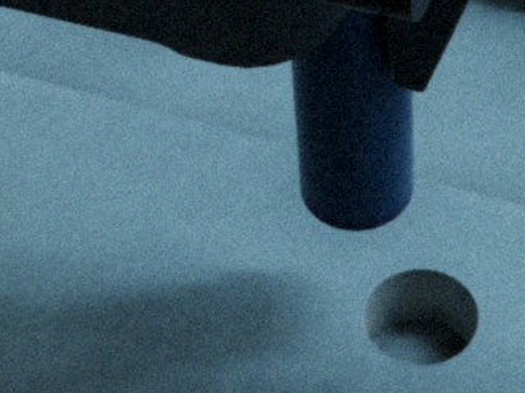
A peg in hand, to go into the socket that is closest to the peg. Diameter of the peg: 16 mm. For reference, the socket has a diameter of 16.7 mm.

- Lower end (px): (357, 186)
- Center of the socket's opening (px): (420, 316)
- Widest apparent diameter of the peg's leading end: 113 px
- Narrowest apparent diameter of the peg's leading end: 91 px
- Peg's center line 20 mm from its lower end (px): (353, 99)
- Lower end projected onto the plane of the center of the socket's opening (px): (359, 287)
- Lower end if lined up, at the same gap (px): (421, 216)
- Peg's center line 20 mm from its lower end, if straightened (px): (355, 100)
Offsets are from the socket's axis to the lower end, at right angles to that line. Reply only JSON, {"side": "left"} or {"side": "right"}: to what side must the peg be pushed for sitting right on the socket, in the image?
{"side": "right"}
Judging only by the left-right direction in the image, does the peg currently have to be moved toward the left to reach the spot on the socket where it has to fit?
No
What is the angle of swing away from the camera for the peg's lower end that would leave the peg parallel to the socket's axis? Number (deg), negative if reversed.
1
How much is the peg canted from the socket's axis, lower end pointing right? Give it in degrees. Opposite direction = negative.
1
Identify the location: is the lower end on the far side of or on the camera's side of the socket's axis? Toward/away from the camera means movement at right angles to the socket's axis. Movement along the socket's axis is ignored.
Far side
